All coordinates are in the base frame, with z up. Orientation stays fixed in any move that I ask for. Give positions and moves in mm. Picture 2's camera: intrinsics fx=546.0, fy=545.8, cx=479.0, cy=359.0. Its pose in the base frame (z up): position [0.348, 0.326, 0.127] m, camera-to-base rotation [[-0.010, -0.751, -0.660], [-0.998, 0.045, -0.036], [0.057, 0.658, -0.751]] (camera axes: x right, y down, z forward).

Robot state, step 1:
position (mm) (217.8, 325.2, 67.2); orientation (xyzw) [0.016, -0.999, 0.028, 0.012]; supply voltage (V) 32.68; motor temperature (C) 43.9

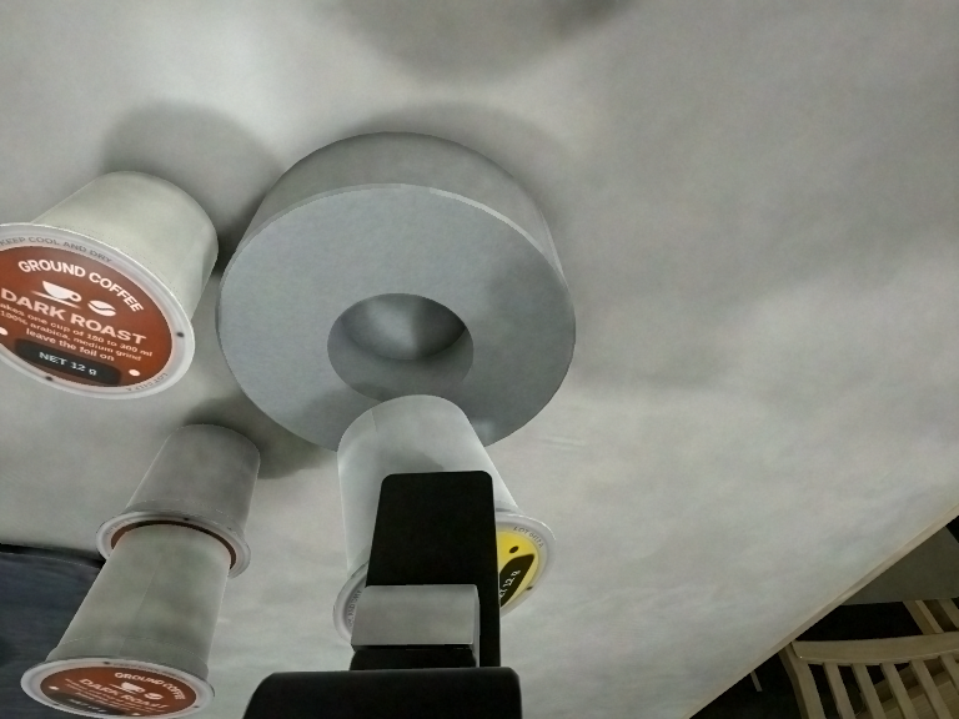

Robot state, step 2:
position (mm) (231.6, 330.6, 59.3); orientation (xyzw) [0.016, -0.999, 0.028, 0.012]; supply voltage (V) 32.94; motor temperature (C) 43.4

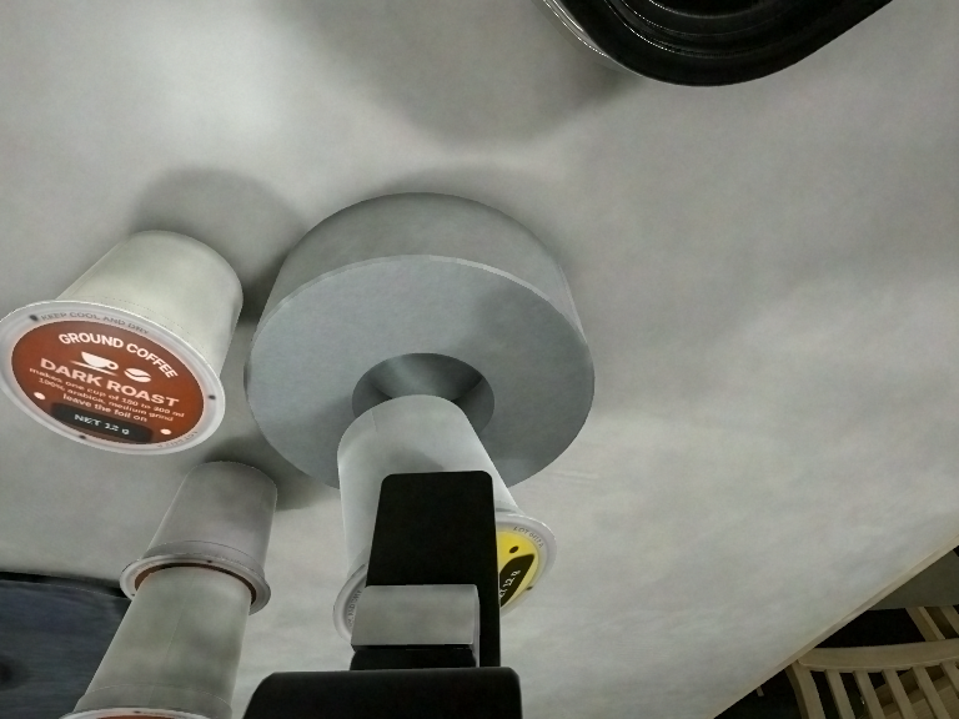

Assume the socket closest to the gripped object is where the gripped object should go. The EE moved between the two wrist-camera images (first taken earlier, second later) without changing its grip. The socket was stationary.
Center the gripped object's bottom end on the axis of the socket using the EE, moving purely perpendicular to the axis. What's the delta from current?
(3.8, -5.4, 0.0)
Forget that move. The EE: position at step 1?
(217.8, 325.2, 67.2)
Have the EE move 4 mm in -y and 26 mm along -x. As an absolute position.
(205.6, 326.6, 59.3)
